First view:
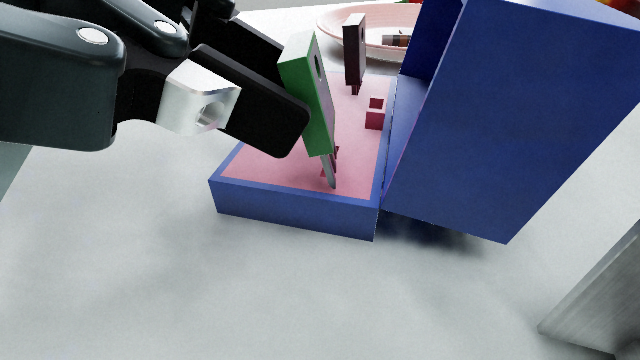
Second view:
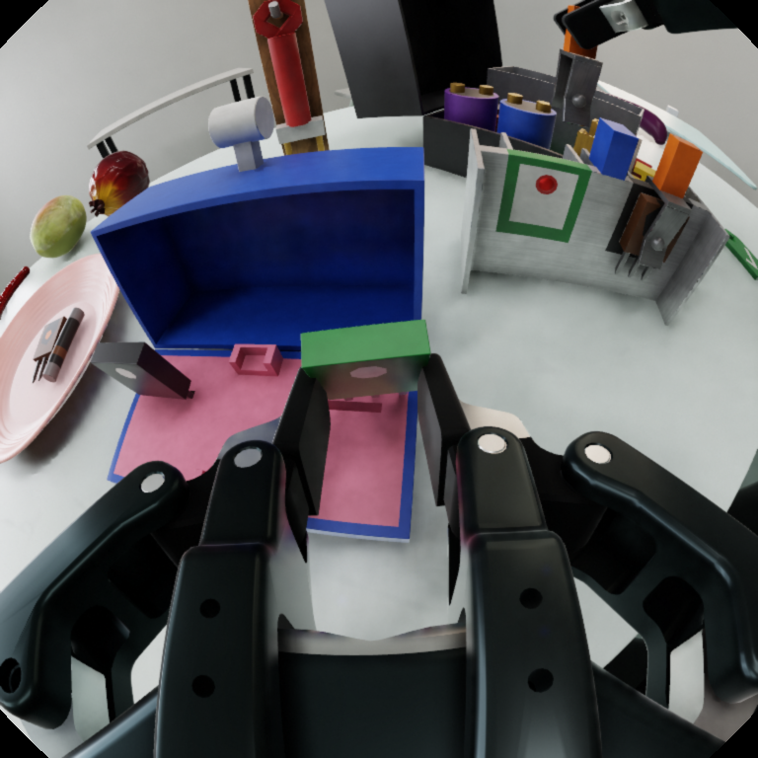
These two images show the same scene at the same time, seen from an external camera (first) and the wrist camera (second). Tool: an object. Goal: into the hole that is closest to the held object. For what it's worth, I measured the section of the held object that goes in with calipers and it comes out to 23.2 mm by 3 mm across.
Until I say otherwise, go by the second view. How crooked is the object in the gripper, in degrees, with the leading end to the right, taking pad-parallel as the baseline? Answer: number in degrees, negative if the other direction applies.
1.1
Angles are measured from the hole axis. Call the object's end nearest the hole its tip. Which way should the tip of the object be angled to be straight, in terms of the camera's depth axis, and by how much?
Toward the camera, 14.5°
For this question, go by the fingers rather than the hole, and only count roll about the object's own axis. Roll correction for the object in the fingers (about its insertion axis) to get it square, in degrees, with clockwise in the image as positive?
2.2°
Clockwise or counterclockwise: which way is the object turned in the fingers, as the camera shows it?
counterclockwise
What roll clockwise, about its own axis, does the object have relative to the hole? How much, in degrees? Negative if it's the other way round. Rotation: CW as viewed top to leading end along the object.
-10.3
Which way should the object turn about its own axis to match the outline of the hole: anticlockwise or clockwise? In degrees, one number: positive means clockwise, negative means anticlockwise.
10.3
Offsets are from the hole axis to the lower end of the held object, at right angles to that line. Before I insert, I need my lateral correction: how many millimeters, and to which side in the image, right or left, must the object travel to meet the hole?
10.7 mm, left
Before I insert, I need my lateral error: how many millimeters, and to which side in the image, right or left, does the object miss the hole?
10.7 mm, right
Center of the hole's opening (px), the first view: (330, 160)
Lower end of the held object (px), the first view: (334, 172)
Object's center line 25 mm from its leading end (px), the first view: (320, 122)
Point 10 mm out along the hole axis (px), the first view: (330, 141)
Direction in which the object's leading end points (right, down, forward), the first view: [0.25, 0.75, 0.61]
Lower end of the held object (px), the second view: (376, 396)
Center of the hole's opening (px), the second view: (349, 406)
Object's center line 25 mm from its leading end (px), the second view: (371, 377)
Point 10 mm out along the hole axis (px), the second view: (345, 393)
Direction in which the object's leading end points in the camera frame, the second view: [0.04, 0.28, 0.96]
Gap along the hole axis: 0.0012 m
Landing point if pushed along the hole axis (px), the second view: (376, 397)
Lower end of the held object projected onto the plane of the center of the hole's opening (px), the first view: (334, 175)
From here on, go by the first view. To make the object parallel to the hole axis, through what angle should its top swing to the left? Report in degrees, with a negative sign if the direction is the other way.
-14.7
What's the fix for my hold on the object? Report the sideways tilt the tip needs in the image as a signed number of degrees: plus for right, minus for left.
-14.7°
